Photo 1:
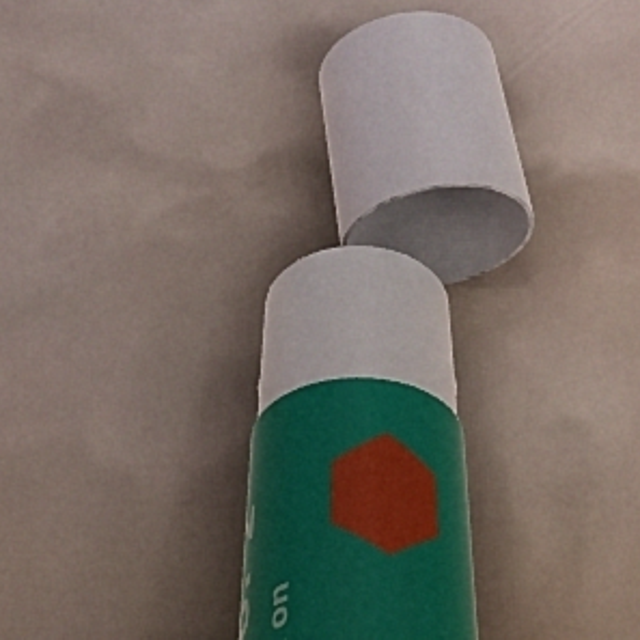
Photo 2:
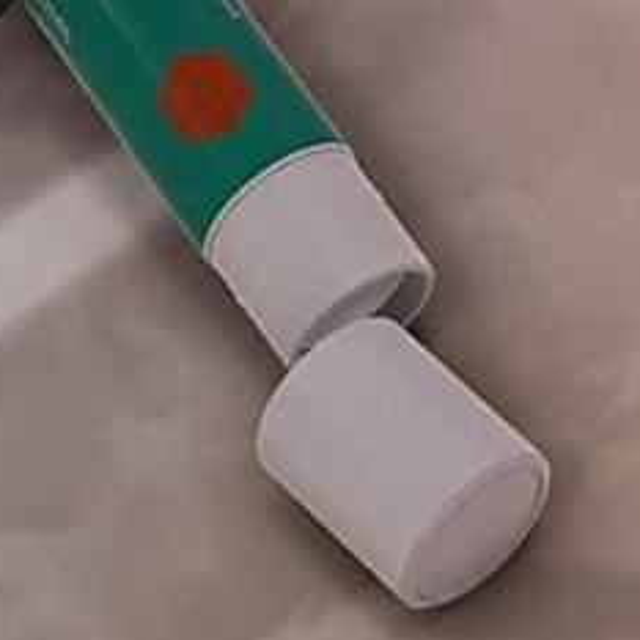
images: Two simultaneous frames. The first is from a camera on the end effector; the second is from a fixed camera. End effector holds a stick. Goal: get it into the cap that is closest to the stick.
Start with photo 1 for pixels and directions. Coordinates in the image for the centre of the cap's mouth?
[438, 238]
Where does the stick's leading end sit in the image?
[357, 305]
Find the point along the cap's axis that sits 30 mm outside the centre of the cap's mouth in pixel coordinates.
[492, 527]
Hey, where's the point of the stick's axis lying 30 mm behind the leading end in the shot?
[358, 584]
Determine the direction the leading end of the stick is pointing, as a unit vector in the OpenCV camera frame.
[-0.02, -0.71, 0.70]
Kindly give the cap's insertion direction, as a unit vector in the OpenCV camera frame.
[-0.14, -0.83, 0.53]
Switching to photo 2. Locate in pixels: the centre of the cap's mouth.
[332, 397]
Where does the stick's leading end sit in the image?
[364, 324]
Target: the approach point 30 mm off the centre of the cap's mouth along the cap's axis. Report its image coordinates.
[152, 229]
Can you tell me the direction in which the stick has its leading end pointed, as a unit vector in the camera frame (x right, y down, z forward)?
[0.53, 0.80, -0.28]
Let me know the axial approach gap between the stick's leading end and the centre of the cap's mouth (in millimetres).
5.7 mm
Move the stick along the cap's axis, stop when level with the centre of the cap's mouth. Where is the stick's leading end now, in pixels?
[400, 357]
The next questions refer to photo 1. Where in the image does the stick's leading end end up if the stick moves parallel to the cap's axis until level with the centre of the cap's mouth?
[349, 256]
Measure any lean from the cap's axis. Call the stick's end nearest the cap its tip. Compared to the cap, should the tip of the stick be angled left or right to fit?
Left.
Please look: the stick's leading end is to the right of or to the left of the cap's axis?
left
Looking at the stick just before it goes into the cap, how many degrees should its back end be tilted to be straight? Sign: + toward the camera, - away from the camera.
-12.5°
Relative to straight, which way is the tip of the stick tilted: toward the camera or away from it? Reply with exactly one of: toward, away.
away
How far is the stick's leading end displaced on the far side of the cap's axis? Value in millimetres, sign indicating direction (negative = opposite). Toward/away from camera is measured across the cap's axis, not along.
0.6
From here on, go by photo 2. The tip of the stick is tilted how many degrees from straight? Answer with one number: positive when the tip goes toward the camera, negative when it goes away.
-8.2°
